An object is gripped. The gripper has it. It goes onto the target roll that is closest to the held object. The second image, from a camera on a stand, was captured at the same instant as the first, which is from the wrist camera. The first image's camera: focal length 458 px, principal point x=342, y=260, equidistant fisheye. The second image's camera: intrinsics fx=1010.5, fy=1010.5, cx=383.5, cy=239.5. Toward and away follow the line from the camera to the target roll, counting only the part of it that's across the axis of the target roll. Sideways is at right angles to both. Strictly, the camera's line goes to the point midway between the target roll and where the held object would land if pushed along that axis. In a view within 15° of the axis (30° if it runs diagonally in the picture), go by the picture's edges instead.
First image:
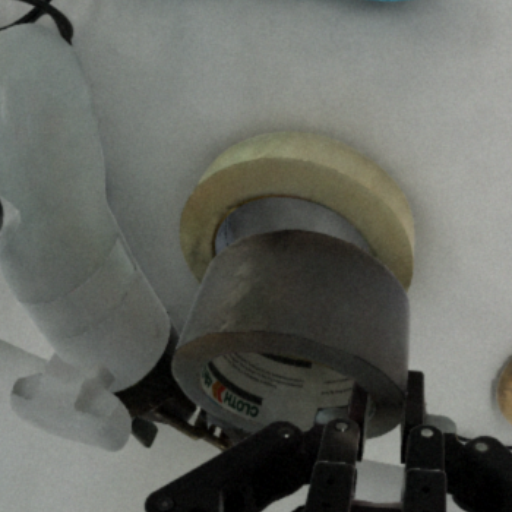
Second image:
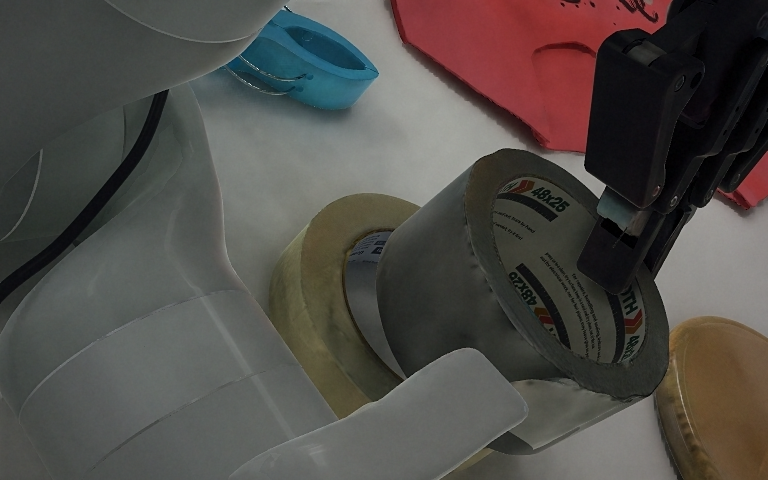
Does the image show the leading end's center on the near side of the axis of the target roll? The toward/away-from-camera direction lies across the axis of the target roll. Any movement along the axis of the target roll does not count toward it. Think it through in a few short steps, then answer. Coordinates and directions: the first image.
The first image: leading end at x=305, y=307, target roll at x=291, y=264
The second image: leading end at x=478, y=330, target roll at x=427, y=312
Let g be the gap along the axis, d the offset away from the first image's camera, and s the offset to the right in the first image
s ≈ 11.9 mm
In the first image it looks 17.8 mm out along the axis: 0.71 g + 0.7 d - 0.03 s = 17.8
In the second image it looks 10.2 mm out along the axis: 0.78 g - 0.35 d + 0.51 s = 10.2
Solving: g = 11.6 mm, d = 14.1 mm
So: no
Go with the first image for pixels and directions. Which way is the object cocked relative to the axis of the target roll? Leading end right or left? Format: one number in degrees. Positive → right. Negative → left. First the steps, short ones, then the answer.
Leading end at x=305, y=307
50 mm back along its center line: x=285, y=399
If it were straight, that would be at x=282, y=395
The difference has a component of 4.3 px right
At about 2.38 px/mm, that's 4.3 / 2.38 = 1.8 mm
Its tail end leans asin(1.8 / 50) = 2° that way, so its leading end points left
So: -2
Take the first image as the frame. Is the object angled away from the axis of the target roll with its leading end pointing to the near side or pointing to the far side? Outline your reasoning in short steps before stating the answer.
Leading end at x=305, y=307
50 mm back along its center line: x=285, y=399
If it were straight, that would be at x=282, y=395
The difference has a component of 3.0 px to the far side
At about 1.11 px/mm, that's 3.0 / 1.11 = 2.7 mm
Its tail end leans asin(2.7 / 50) = 3° that way, so its leading end points to the near side
So: near side
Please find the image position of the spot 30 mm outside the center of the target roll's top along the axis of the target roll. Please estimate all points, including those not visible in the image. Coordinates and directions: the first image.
x=277, y=311
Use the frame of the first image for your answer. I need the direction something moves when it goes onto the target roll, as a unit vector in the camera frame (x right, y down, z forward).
[0.14, -0.67, 0.73]
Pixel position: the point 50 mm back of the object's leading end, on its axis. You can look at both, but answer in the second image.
x=570, y=266
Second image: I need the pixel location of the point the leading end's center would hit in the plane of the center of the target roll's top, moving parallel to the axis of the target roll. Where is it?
x=460, y=345
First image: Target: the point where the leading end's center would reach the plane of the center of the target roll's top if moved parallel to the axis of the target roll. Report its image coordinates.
x=309, y=289
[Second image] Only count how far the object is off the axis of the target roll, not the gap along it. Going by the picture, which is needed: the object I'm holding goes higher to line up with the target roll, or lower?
higher
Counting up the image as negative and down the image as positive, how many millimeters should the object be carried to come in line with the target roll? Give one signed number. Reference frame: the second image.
-18.3 mm
